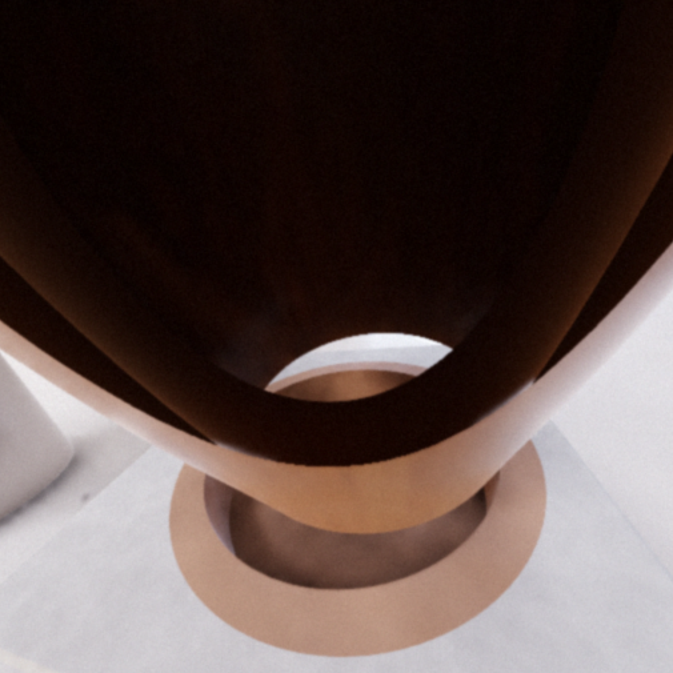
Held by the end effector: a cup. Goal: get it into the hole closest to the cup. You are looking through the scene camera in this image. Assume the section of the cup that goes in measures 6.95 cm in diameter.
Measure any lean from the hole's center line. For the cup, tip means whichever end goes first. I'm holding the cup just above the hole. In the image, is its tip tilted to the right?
Yes
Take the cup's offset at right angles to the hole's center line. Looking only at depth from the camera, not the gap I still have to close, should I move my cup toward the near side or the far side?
Toward the near side.
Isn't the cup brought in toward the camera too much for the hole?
No
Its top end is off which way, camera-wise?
Toward the camera.
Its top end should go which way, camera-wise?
Away from the camera.
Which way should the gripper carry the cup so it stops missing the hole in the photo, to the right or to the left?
It should carry it to the left.
